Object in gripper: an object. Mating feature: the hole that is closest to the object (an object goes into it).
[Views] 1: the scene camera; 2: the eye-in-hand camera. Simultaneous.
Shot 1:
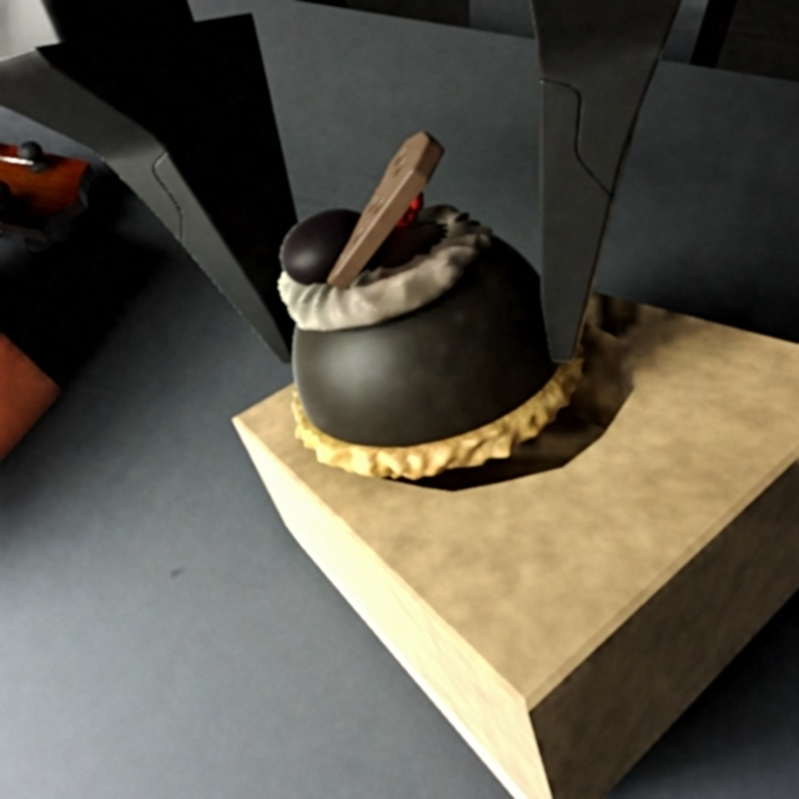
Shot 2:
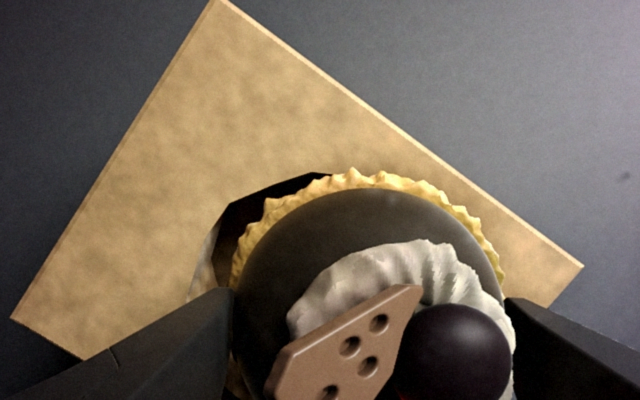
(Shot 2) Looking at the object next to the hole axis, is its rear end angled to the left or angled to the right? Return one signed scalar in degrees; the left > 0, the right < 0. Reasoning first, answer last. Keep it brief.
Leading end at (360, 301)
30 mm back along its center line: (376, 372)
If it were straight, that would be at (376, 373)
The difference has a component of 0.4 px to the right
At about 5.62 px/mm, that's 0.4 / 5.62 = 0.1 mm
Its rear end leans asin(0.1 / 30) = 0° that way
Answer: 0
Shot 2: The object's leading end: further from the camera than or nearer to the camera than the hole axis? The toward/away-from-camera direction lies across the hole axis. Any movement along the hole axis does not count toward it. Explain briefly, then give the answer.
Shot 2: leading end at (360, 301), hole at (322, 307)
Shot 1: leading end at (436, 385), hole at (480, 387)
Let g be the gap along the axis, d the offset away from shot 2's camera, and s the offset to the right in shot 2
s ≈ 9.2 mm
In shot 2 it looks -1.0 mm out along the axis: 0.43 g + 0.9 d - 0.08 s = -1.0
In shot 1 it looks 2.5 mm out along the axis: 0.83 g + 0.54 d + 0.12 s = 2.5
Solving: g = 2.7 mm, d = -1.6 mm
Answer: nearer
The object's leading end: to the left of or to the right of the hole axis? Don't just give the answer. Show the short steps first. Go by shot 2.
Leading end at (360, 301), hole at (322, 307)
Gap along the axis ≈ 2.6 mm
Pushed straight in, it lands at (359, 296)
Its miss has a component of 38.1 px to the right
Scale that way ≈ 4.14 px/mm
Offset = 38.1 / 4.14 = 9.2 mm
Answer: right
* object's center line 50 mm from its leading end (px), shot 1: (372, 164)
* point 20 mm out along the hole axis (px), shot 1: (461, 308)
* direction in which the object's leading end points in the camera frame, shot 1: [0.26, 0.79, 0.55]
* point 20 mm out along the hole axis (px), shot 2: (324, 350)
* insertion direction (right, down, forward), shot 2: [-0.01, -0.23, 0.97]
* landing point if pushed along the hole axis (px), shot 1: (439, 395)
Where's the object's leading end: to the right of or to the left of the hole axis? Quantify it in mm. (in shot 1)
left, 9.3 mm
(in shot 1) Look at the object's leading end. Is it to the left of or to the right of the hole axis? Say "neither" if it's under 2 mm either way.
left
